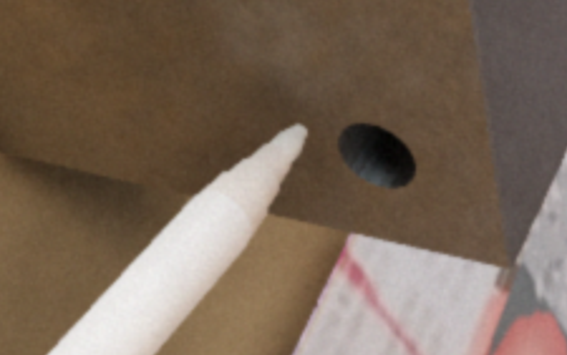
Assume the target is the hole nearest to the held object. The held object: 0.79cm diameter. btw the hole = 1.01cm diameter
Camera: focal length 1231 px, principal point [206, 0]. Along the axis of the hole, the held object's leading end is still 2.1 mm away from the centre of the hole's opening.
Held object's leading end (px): [302, 128]
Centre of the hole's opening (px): [376, 156]
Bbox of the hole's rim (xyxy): [338, 123, 416, 188]
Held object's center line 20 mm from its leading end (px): [208, 234]
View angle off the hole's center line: 50°
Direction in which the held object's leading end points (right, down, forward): [0.57, -0.52, 0.63]
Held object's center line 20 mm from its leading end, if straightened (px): [222, 242]
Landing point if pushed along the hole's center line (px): [310, 117]
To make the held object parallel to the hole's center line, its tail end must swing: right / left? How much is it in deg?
5° right
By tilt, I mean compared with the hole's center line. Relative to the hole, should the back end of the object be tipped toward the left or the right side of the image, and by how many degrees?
Toward the right side, 5 degrees
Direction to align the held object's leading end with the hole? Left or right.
Right
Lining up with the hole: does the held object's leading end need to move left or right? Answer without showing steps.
Right
